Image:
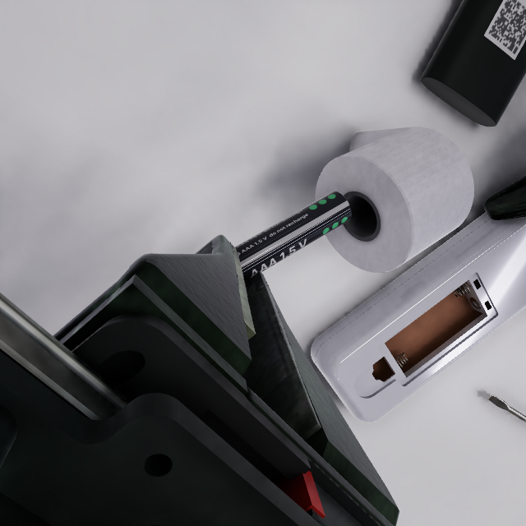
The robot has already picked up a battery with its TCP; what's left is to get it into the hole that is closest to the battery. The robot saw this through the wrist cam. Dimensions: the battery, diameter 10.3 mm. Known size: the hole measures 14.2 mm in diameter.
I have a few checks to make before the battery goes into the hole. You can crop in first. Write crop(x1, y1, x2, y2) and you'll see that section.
crop(210, 120, 370, 280)
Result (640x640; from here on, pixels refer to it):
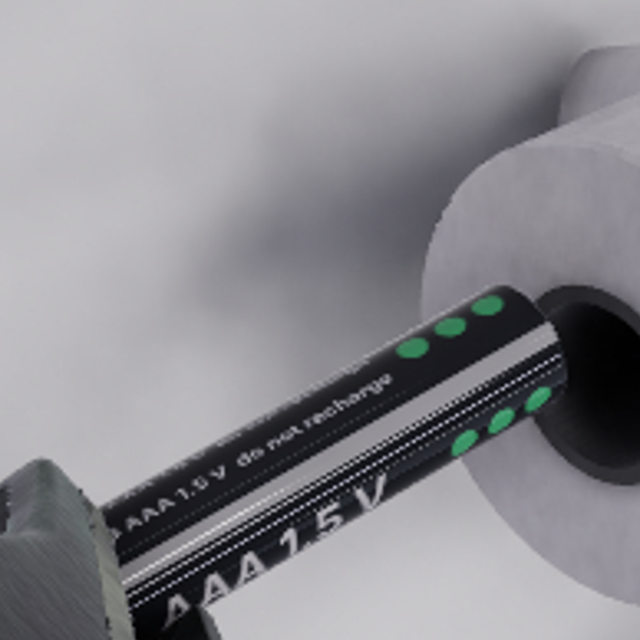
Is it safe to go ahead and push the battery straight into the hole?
Not yet. Swing the battery's tail end 2.4° toward the top of the picture and 14.7° toward the viewer, pivoting on its leading end. Shift the battery 5.8 mm toward the bottom of the picture and 2.1 mm away from the viewer. Then guide it straight in.
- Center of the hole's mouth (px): (596, 386)
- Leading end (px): (529, 340)
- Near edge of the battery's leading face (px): (557, 324)
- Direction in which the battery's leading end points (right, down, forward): [0.83, -0.49, 0.26]
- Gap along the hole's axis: 5.8 mm
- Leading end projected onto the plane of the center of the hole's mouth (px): (579, 314)
